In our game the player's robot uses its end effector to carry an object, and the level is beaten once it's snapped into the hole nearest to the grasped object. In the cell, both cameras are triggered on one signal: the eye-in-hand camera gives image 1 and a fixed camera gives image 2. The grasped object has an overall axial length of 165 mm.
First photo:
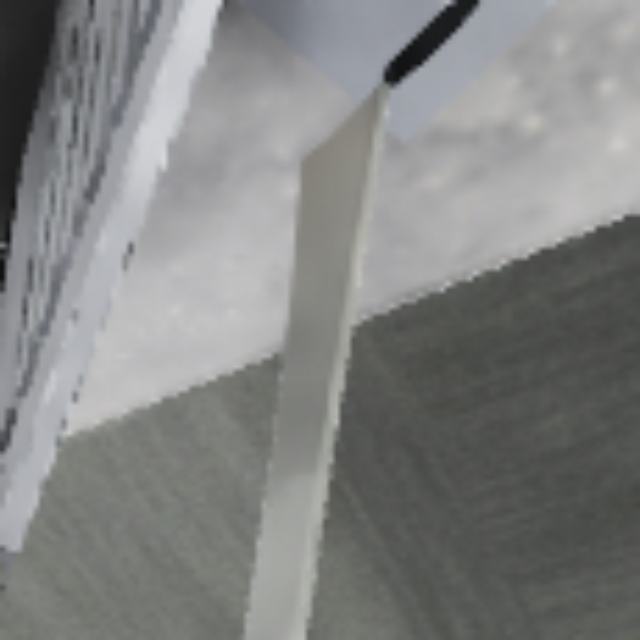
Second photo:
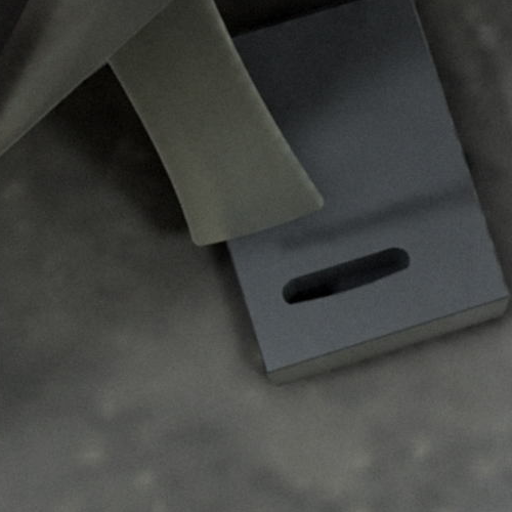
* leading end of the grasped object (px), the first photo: [345, 125]
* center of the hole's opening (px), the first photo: [430, 39]
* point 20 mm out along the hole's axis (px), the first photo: [425, 133]
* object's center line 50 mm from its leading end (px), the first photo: [323, 404]
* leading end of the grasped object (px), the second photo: [259, 221]
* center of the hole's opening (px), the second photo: [346, 276]
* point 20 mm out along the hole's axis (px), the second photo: [339, 249]
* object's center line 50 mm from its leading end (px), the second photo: [207, 133]
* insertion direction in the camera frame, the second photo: [-0.05, 0.18, 0.98]
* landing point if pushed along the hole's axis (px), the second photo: [270, 245]
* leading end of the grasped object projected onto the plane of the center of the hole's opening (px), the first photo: [352, 52]
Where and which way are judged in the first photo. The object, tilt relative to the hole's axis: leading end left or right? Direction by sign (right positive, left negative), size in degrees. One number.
-1
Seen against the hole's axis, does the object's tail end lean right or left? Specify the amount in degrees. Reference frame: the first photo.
right, 1°
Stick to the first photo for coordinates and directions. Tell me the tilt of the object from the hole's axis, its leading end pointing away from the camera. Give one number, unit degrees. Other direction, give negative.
-1
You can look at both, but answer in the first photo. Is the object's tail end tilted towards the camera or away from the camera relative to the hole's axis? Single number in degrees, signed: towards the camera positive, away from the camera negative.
-1
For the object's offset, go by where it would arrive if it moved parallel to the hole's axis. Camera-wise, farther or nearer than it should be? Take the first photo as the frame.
Farther
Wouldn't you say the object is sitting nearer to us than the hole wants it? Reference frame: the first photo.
No
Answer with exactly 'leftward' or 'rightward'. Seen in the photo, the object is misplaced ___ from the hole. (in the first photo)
leftward
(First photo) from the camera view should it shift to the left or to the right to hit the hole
to the right
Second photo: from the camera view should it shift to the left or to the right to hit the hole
to the right
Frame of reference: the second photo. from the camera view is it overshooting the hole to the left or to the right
to the left
